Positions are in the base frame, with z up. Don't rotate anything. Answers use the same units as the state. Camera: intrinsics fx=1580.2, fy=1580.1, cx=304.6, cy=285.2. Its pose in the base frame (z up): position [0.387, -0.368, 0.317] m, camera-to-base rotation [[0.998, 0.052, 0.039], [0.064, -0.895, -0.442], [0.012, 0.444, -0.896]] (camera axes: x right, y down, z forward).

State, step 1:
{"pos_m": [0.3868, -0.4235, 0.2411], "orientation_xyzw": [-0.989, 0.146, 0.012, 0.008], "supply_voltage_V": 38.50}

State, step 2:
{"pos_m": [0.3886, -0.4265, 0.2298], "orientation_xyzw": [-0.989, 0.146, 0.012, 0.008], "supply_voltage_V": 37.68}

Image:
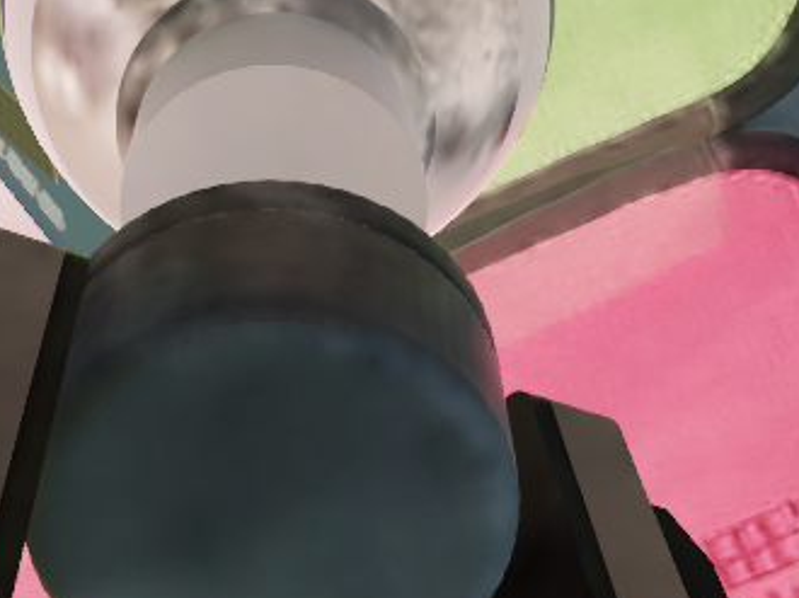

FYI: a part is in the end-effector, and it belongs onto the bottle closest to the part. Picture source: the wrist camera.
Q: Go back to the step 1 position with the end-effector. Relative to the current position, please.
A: [-0.0018, 0.0030, 0.0113]
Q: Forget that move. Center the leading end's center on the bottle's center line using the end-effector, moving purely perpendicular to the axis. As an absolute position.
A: [0.3887, -0.4266, 0.2298]
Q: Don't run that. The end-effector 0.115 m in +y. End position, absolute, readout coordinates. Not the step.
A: [0.3886, -0.3115, 0.2298]
